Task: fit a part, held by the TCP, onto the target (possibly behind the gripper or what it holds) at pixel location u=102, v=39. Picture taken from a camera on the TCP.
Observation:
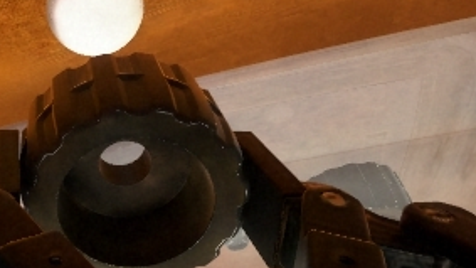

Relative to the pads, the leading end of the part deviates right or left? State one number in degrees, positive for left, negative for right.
-3
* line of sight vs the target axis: 44°
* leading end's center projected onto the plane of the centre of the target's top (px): (97, 48)
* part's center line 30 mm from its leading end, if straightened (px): (141, 231)
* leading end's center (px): (119, 142)

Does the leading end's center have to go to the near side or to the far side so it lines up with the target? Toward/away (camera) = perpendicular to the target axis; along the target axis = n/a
near side

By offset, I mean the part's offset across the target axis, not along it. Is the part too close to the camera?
No.

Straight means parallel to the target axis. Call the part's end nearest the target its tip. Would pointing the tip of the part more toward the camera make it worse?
No

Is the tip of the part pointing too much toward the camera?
No
